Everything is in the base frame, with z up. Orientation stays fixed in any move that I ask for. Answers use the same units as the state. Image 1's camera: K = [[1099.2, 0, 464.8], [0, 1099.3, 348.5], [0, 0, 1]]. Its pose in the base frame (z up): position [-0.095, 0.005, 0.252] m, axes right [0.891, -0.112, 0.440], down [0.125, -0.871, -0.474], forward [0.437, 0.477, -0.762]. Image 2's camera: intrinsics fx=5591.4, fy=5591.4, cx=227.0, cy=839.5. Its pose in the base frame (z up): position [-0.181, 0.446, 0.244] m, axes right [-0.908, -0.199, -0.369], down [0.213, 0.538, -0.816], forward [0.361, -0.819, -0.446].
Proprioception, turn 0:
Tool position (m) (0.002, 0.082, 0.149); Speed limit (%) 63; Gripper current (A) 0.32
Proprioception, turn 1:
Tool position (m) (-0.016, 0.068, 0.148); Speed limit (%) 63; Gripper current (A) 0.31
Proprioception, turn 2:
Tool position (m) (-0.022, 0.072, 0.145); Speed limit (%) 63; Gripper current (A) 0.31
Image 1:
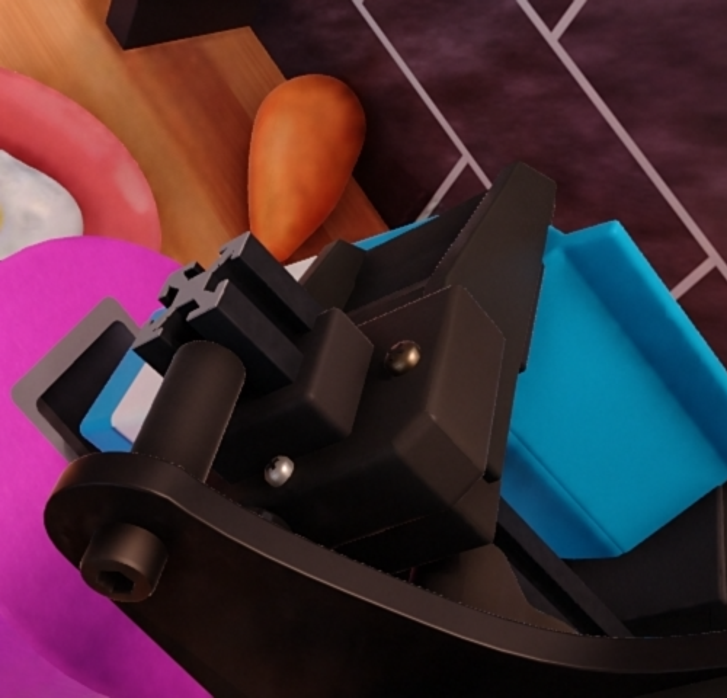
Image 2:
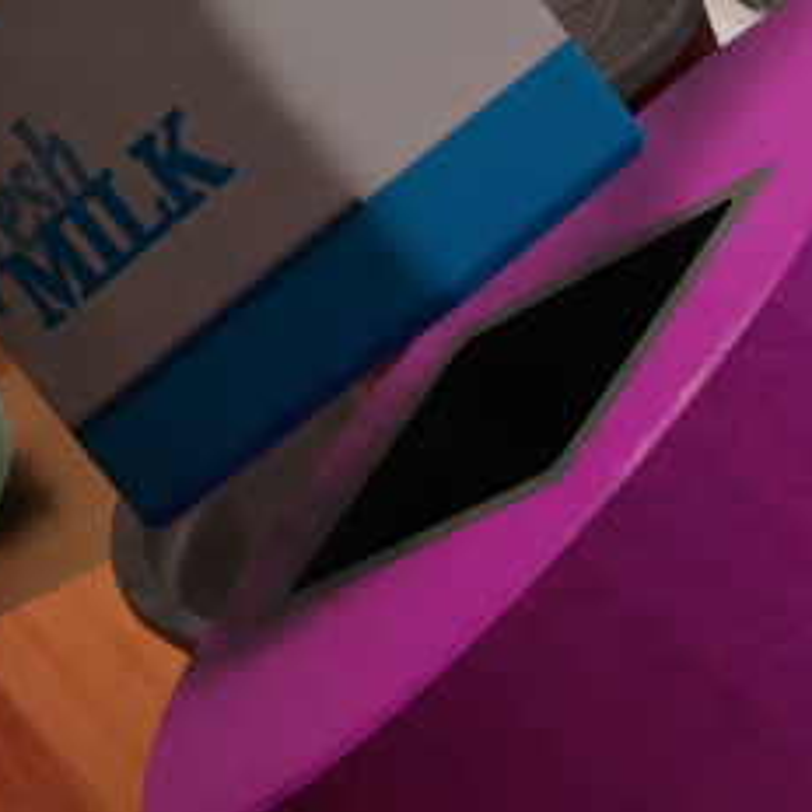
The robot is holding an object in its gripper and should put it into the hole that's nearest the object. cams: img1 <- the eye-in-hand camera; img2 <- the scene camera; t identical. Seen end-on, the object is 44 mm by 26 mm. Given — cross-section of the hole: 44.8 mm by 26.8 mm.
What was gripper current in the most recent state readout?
0.31 A
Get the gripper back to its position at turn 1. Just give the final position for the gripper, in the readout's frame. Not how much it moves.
(-0.016, 0.068, 0.148)
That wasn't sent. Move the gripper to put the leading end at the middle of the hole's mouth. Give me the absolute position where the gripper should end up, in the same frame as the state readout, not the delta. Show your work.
Now at (-0.022, 0.072, 0.145)
Move by (-0.006, 0.000, -0.006)
x: -0.022 - 0.006 = -0.028
y: 0.072 + 0.000 = 0.072
z: 0.145 - 0.006 = 0.139
Answer: (-0.028, 0.072, 0.139)
